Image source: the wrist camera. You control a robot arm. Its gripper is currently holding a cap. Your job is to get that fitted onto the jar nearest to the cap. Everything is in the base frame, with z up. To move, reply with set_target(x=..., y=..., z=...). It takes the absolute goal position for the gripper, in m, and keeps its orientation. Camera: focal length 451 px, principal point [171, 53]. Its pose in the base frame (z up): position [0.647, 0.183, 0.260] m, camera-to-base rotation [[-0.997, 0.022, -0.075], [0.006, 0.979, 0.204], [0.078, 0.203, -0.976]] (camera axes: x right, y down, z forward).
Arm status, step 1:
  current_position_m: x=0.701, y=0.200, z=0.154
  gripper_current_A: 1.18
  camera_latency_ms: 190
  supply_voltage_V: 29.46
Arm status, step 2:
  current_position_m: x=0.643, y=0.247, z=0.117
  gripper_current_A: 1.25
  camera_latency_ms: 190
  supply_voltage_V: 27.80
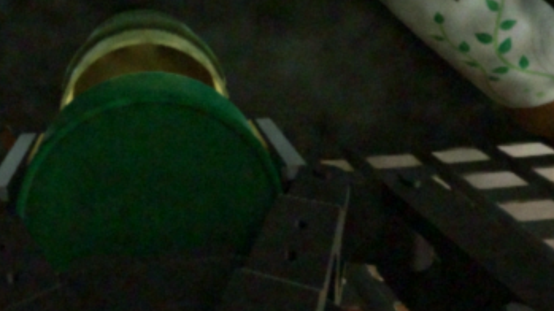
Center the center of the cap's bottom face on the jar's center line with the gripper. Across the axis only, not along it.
set_target(x=0.643, y=0.239, z=0.117)

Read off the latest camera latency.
190 ms
